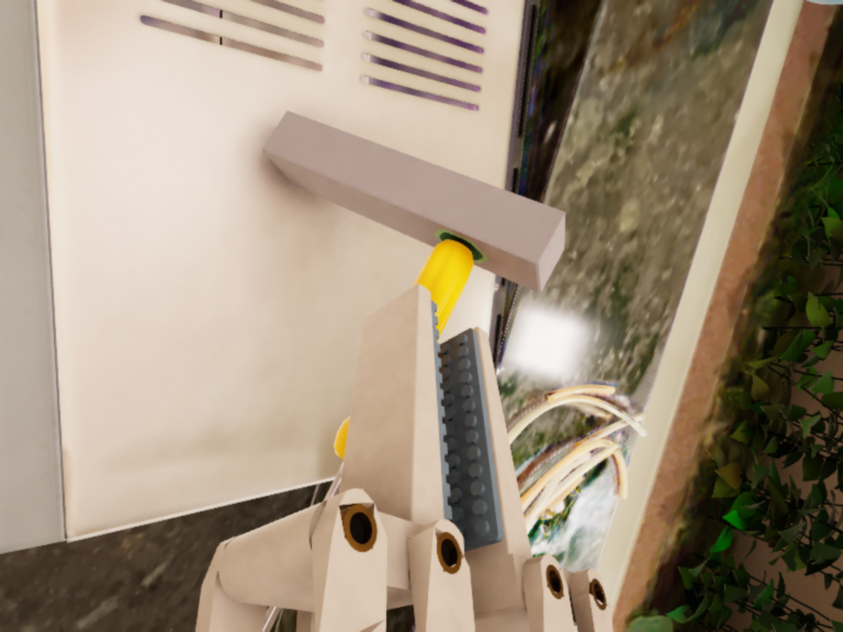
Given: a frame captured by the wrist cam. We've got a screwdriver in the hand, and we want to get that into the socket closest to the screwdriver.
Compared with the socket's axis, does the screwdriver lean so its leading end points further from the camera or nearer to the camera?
Further
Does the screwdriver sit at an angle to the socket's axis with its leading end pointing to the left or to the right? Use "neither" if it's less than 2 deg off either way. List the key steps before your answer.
Leading end at (458, 246)
50 mm back along its center line: (377, 404)
If it were straight, that would be at (370, 400)
The difference has a component of 8.1 px to the right
At about 3.69 px/mm, that's 8.1 / 3.69 = 2.2 mm
Its back end leans asin(2.2 / 50) = 3° that way, so its leading end points to the left
Final answer: Left
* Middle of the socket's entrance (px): (460, 246)
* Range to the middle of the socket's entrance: 14.3 cm
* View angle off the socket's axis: 73 deg
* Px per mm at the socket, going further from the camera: 1.0
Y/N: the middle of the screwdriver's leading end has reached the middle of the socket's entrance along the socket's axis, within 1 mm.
Yes
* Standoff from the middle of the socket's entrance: 0.4 mm
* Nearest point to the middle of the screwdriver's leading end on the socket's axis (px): (460, 247)
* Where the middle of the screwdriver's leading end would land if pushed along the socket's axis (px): (459, 245)
